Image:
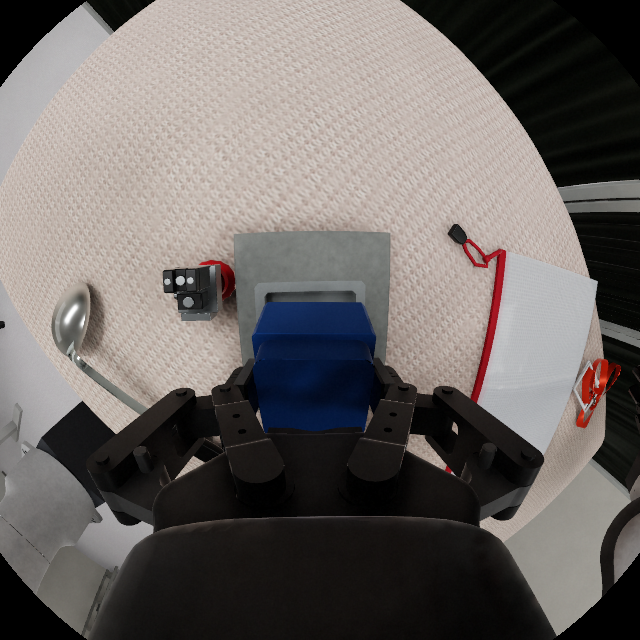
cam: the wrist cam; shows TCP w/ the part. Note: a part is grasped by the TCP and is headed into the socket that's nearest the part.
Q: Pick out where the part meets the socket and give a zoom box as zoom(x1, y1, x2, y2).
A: zoom(210, 260, 380, 430)
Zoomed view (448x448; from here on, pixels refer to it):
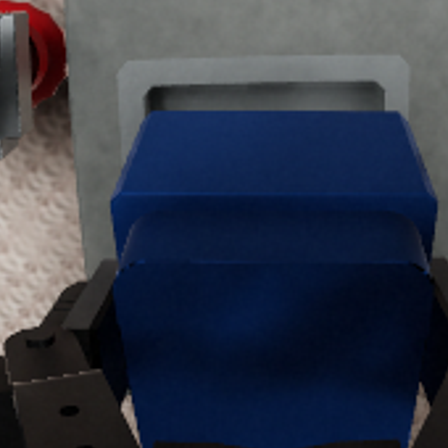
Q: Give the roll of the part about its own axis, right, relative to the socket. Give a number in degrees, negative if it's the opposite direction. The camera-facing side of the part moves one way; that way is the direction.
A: 0
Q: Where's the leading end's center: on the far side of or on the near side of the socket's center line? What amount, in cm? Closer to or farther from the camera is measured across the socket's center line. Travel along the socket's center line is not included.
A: 0.08 cm to the far side
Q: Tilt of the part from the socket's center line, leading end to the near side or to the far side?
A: near side
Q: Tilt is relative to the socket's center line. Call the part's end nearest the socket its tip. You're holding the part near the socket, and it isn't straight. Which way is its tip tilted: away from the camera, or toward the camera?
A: toward
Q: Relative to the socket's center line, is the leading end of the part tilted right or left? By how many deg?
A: 7 deg right
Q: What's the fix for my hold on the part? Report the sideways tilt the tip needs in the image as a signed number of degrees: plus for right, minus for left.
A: -7°
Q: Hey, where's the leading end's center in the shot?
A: (275, 226)
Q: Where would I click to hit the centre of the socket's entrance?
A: (267, 203)
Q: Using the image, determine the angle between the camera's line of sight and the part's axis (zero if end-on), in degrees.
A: 33
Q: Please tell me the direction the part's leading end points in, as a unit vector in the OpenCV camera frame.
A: [-0.01, -0.46, 0.89]
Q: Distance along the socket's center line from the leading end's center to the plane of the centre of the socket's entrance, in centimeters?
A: 1.64 cm
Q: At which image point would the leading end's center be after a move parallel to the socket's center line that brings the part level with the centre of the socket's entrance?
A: (270, 205)
